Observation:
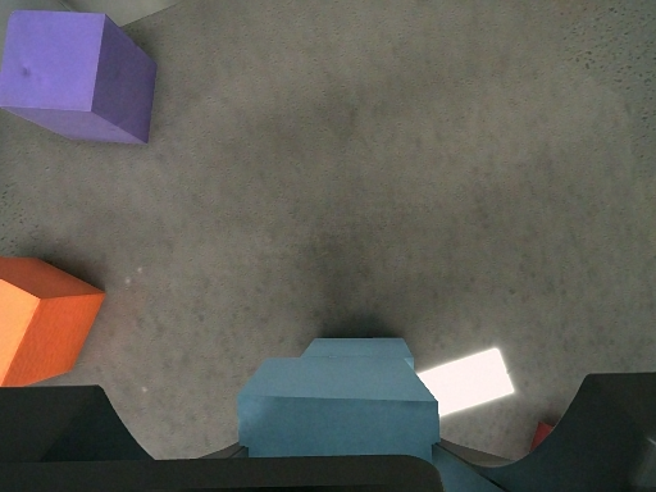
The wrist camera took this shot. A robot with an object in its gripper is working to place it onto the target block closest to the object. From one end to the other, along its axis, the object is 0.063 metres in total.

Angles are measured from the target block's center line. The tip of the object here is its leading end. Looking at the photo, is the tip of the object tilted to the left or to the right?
To the left.
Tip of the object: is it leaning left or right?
Left.
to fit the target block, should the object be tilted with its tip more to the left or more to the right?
right
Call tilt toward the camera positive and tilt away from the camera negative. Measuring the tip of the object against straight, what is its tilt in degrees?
-2°
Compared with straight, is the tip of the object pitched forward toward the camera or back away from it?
The tip is pitched back away from the camera.
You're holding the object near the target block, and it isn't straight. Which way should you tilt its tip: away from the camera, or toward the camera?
toward
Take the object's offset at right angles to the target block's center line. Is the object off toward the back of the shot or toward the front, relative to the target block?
Toward the front
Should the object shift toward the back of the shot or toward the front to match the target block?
Toward the back
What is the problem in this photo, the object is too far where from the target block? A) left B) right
A
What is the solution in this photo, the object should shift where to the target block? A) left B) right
B
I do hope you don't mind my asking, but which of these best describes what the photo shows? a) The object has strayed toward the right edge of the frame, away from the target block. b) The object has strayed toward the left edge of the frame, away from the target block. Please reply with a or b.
b
